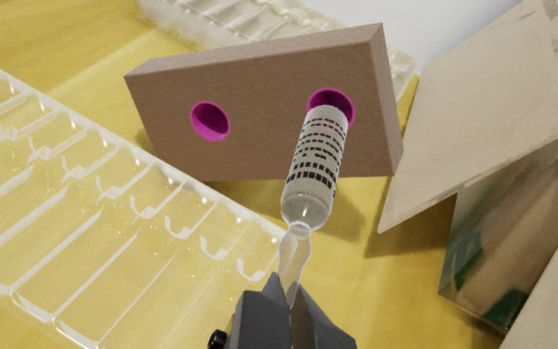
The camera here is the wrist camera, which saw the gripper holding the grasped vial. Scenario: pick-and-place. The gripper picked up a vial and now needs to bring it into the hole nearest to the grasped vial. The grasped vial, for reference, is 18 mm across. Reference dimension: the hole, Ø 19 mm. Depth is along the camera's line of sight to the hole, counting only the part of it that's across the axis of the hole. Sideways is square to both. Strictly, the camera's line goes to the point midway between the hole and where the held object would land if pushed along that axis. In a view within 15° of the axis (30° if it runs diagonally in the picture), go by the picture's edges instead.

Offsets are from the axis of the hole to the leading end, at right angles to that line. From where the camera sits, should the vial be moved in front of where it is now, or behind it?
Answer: in front

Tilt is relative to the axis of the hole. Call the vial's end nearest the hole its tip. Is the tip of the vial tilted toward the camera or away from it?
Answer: toward

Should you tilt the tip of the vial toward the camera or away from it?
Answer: away

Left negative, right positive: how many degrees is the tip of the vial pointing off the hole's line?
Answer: -12°

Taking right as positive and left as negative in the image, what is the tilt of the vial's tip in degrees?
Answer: -12°
